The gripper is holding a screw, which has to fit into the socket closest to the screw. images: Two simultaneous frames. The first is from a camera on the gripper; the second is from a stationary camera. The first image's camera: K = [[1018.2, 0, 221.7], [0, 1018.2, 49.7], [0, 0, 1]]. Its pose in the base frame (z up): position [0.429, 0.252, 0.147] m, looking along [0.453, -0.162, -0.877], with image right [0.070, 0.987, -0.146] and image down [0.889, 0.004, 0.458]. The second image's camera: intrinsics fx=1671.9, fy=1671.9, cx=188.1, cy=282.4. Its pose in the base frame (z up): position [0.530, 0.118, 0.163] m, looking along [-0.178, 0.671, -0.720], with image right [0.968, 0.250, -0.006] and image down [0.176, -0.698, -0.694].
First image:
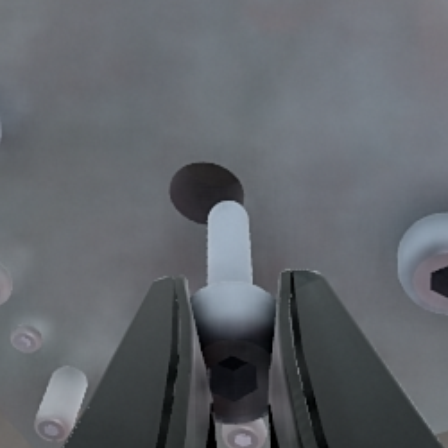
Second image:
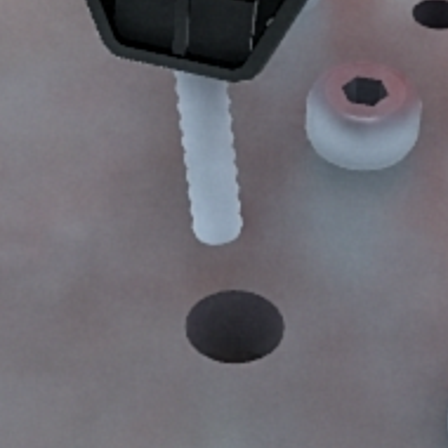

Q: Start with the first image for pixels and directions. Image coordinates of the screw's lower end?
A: (228, 216)
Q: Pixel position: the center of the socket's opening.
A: (206, 194)
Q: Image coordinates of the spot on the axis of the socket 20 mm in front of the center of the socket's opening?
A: (178, 296)
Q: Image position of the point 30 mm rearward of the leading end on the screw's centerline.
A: (232, 369)
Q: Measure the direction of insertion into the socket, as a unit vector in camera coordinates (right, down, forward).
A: [0.15, -0.46, 0.88]
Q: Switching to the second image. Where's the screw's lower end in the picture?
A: (218, 232)
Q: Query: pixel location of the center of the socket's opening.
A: (234, 326)
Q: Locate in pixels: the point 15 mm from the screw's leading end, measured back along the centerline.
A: (203, 98)
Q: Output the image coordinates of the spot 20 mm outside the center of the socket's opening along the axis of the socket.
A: (237, 178)
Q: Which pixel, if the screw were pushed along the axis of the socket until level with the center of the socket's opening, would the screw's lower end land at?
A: (217, 291)
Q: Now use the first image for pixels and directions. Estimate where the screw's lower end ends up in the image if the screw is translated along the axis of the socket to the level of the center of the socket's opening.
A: (237, 177)
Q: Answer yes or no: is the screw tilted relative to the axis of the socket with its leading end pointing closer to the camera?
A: no
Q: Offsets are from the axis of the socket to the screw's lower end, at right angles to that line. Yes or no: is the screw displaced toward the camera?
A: Yes
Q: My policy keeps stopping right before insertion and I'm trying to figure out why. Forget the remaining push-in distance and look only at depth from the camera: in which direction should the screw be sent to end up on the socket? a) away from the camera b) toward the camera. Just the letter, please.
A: a
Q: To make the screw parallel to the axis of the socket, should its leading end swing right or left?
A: right
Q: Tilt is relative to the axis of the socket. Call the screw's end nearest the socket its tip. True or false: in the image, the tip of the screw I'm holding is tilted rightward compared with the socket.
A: False
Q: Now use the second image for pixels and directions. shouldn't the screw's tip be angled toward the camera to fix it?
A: no
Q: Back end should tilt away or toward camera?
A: toward
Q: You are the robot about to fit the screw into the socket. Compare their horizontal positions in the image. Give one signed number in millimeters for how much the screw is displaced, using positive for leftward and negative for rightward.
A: +1.8 mm
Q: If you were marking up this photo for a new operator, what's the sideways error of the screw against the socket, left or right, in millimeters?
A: Left, 1.8 mm
